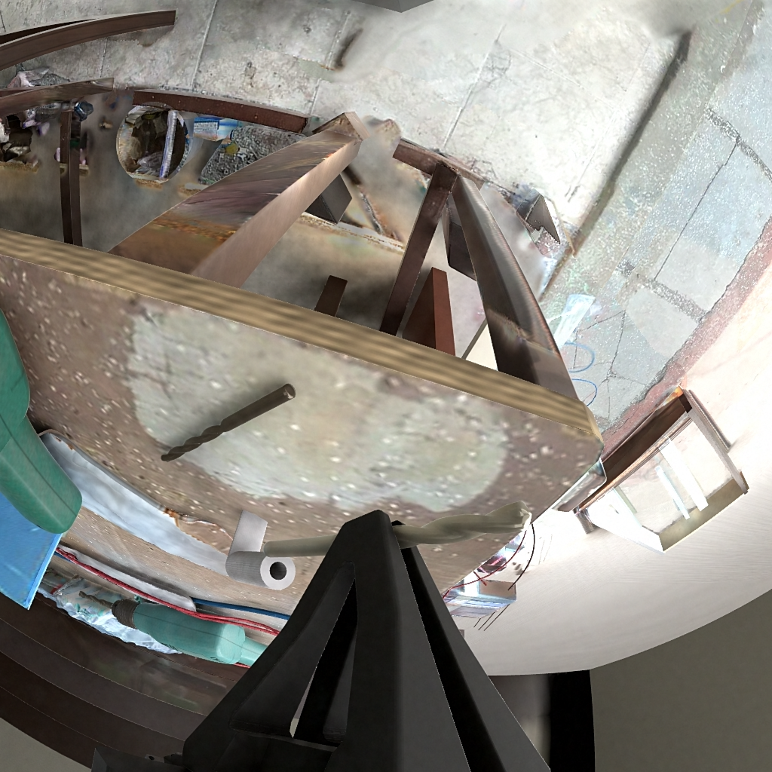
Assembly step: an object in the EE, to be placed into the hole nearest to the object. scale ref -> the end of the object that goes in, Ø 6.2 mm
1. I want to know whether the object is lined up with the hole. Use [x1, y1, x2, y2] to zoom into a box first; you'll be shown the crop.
[210, 500, 310, 600]
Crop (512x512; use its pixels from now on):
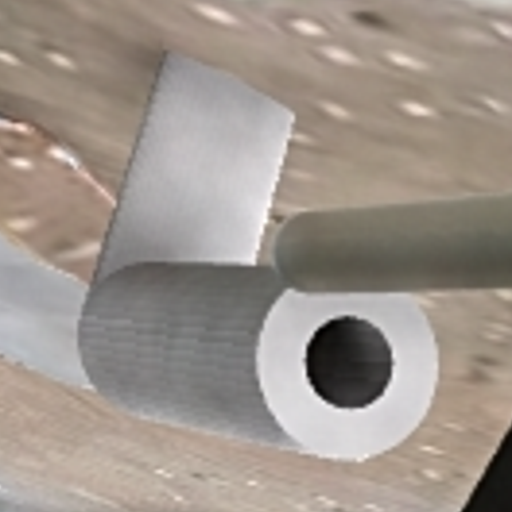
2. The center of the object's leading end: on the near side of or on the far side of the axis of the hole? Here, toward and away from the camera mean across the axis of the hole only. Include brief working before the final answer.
Leading end at (308, 252), hole at (349, 362)
Gap along the axis ≈ 4.6 mm
Pushed straight in, it lands at (283, 252)
Its miss has a component of 67.4 px to the near side
Scale that way ≈ 12.3 px/mm
Offset = 67.4 / 12.3 = 5.5 mm
=> near side
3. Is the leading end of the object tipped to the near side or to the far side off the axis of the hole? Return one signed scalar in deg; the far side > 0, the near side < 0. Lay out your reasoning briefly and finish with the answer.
If it were straight, the object would be seen about 24° from end-on
It's seen about 29° from end-on
Its tail end leans 29 - 24 = 5° to the far side, so its leading end points to the near side
=> -5
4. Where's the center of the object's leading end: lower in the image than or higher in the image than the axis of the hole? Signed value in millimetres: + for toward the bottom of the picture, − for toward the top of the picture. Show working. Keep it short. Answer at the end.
Leading end at (308, 252), hole at (349, 362)
Gap along the axis ≈ 4.6 mm
Pushed straight in, it lands at (283, 252)
Its miss has a component of 106.6 px toward the top of the picture
Scale that way ≈ 13.08 px/mm
Offset = 106.6 / 13.08 = 8.1 mm
=> -8.1
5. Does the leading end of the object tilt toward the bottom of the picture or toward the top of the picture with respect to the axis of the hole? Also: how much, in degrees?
2° down
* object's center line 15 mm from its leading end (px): (418, 246)
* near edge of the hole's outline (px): (304, 361)
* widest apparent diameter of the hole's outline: 94 px
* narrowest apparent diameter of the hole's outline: 87 px
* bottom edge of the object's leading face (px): (308, 294)
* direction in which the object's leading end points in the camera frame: [-0.71, 0.35, 0.61]
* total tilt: 6°
